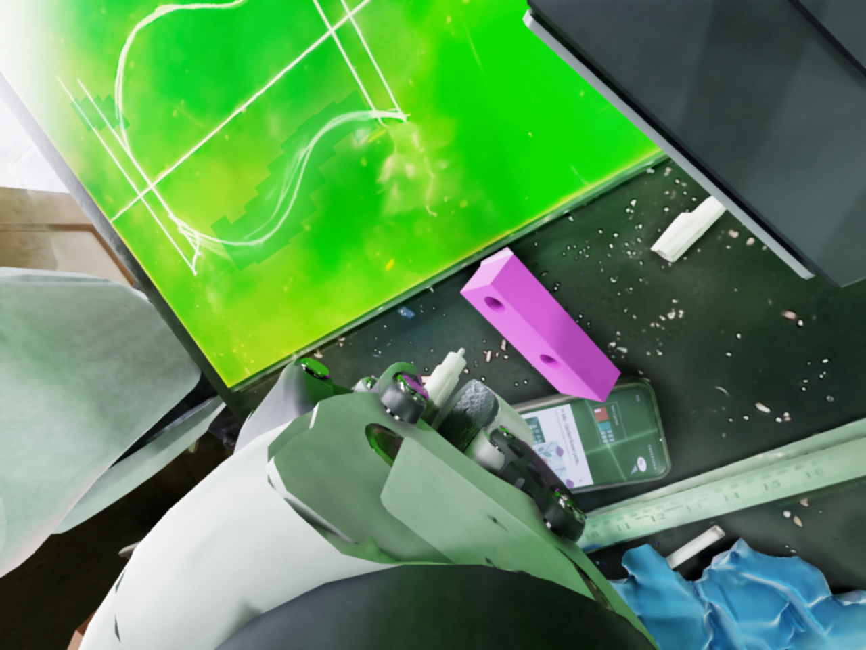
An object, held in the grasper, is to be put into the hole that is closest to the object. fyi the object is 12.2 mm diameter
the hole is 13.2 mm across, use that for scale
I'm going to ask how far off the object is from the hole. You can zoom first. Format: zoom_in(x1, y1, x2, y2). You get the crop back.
zoom_in(380, 240, 570, 430)
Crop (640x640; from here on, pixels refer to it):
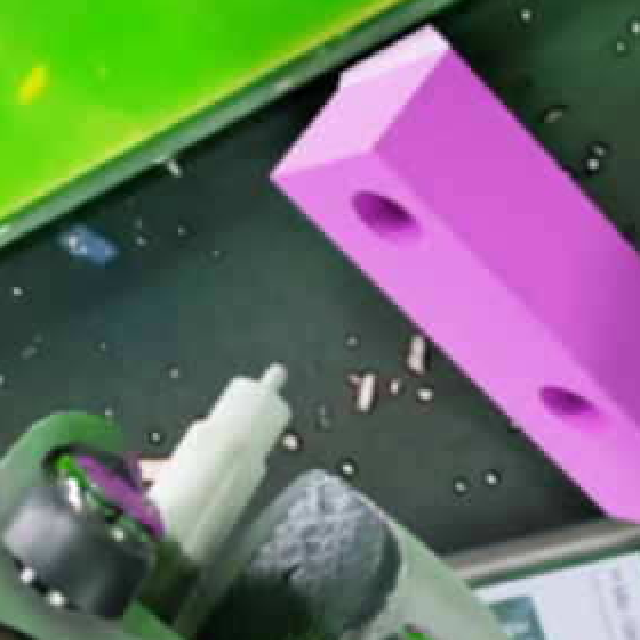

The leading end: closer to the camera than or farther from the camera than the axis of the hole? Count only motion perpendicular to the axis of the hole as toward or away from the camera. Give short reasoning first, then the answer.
Leading end at (281, 366), hole at (388, 220)
Gap along the axis ≈ 27.9 mm
Pushed straight in, it lands at (386, 227)
Its miss has a component of 6.1 px farther from the camera
Scale that way ≈ 2.76 px/mm
Offset = 6.1 / 2.76 = 2.2 mm
So: farther

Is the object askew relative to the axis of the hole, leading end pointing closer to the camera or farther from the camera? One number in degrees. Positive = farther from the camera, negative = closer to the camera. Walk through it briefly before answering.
If it were straight, the object would be seen about 74° from end-on
It's seen about 66° from end-on
Its rear end leans 74 - 66 = 8° closer to the camera, so its leading end points farther from the camera
So: 8

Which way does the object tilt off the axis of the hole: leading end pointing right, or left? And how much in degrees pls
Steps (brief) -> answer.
Leading end at (281, 366)
30 mm back along its center line: (172, 536)
If it were straight, that would be at (157, 532)
The difference has a component of 14.1 px right
At about 7.32 px/mm, that's 14.1 / 7.32 = 1.9 mm
Its rear end leans asin(1.9 / 30) = 4° that way, so its leading end points left
So: left, 4°

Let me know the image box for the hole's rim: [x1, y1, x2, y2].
[352, 191, 426, 250]

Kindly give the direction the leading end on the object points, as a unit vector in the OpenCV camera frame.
[0.53, -0.74, 0.41]

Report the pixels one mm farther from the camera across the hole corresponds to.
2.8

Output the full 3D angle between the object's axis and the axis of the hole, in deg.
9°
